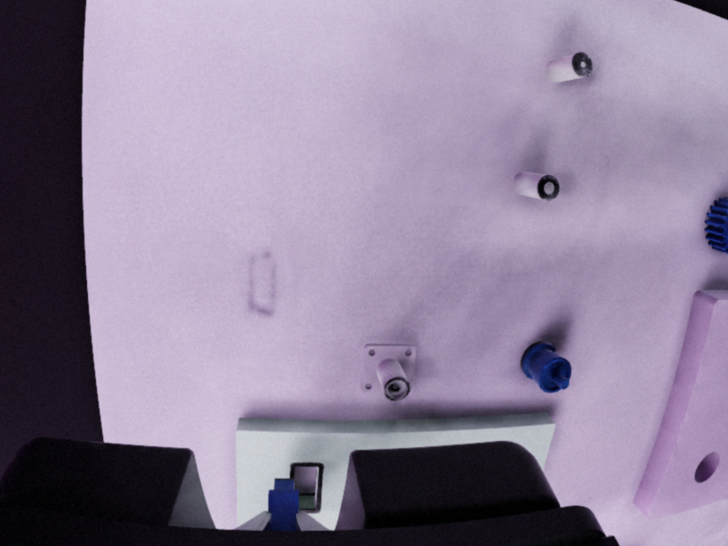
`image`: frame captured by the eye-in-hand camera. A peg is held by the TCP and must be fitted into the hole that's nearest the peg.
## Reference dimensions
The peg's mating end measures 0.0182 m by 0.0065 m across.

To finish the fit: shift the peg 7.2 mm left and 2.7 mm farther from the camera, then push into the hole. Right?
No. That move goes the wrong way. Tilt the peg's tail end 3° farther from the camera, pivoting on its leading end. Turn it 2° clockwise, as seen from its tail end. Move the peg 7.2 mm right and 2.7 mm farther from the camera. Then slide it straight in.
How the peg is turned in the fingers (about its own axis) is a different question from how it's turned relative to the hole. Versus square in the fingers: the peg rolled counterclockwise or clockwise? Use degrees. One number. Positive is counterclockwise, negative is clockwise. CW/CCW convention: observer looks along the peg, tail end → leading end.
1
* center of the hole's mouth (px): [305, 488]
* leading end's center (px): [284, 500]
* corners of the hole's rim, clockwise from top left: [294, 466], [319, 466], [316, 510], [292, 509]
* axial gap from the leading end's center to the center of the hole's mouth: 9.7 mm
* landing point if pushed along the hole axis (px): [285, 483]
